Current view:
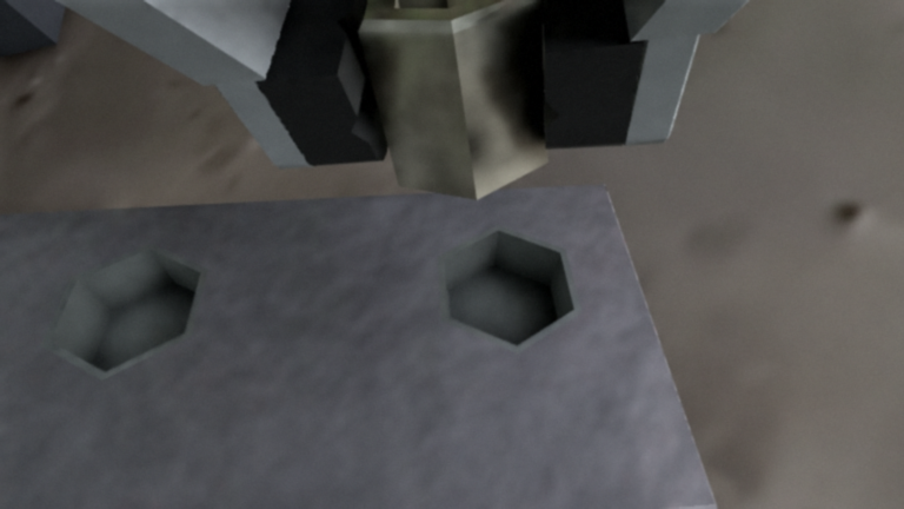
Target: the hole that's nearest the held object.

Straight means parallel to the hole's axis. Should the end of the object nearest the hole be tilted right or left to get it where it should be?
left
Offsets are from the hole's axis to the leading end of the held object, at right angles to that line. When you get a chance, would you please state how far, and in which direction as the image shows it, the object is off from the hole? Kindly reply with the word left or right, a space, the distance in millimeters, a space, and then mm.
left 9 mm
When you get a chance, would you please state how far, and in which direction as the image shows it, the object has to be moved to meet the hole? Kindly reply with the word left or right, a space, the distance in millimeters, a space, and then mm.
right 9 mm
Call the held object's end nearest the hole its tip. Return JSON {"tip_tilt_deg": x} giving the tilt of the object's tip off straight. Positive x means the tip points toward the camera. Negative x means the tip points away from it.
{"tip_tilt_deg": 10}
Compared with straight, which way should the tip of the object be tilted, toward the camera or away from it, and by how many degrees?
Away from the camera, 10°
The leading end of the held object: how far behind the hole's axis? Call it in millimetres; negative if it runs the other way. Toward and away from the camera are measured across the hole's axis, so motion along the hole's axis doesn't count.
-2
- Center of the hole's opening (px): [506, 283]
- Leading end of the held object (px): [469, 152]
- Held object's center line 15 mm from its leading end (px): [454, 49]
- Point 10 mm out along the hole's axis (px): [511, 254]
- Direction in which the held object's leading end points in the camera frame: [0.15, 0.73, 0.67]
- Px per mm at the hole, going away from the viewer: 4.1
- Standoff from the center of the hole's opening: 36 mm
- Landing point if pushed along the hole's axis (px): [463, 287]
